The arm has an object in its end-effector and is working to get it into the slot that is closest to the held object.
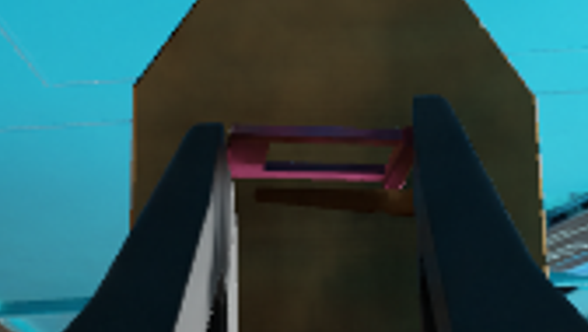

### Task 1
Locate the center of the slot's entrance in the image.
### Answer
(342, 202)
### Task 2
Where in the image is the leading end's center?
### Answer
(312, 179)
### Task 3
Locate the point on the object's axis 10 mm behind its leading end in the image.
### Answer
(324, 145)
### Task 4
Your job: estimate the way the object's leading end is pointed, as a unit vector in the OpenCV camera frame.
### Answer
[-0.17, 0.31, 0.94]
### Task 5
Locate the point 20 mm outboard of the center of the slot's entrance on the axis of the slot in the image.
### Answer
(367, 140)
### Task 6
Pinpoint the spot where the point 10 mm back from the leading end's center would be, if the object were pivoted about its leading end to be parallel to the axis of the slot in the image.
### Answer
(323, 146)
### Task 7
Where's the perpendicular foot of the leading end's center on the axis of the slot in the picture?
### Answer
(355, 169)
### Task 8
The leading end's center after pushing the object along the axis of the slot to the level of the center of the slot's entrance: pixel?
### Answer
(300, 211)
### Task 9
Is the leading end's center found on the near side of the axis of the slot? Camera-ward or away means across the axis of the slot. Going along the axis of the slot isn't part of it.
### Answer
yes
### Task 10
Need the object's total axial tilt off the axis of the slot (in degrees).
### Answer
0.8
